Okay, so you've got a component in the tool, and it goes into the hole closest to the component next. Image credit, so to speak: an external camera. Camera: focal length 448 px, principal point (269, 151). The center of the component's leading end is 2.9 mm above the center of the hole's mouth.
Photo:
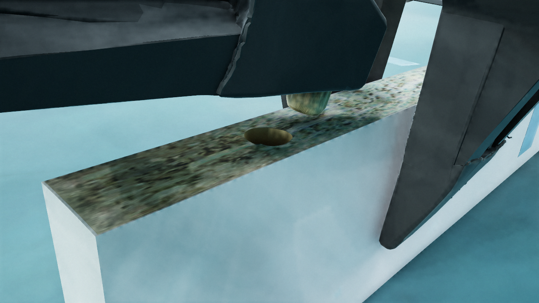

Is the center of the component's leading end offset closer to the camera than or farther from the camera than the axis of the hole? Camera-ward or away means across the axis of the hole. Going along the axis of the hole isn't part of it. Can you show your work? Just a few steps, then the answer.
Lower end at (303, 110), hole at (268, 136)
Gap along the axis ≈ 2.9 mm
Pushed straight in, it lands at (301, 125)
Its miss has a component of 13.8 px farther from the camera
Scale that way ≈ 2.2 px/mm
Offset = 13.8 / 2.2 = 6.3 mm
Answer: farther
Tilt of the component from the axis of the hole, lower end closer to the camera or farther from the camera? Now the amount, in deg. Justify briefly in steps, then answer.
Lower end at (303, 110)
10 mm back along its center line: (320, 57)
If it were straight, that would be at (308, 56)
The difference has a component of 1.6 px farther from the camera
At about 1.42 px/mm, that's 1.6 / 1.42 = 1.1 mm
Its top leans asin(1.1 / 10) = 6° that way, so its lower end points closer to the camera
Answer: closer, 6°
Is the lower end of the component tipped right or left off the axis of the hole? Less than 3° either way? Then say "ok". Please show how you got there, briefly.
Lower end at (303, 110)
10 mm back along its center line: (320, 57)
If it were straight, that would be at (308, 56)
The difference has a component of 12.5 px right
At about 5.76 px/mm, that's 12.5 / 5.76 = 2.2 mm
Its top leans asin(2.2 / 10) = 13° that way, so its lower end points left
Answer: left
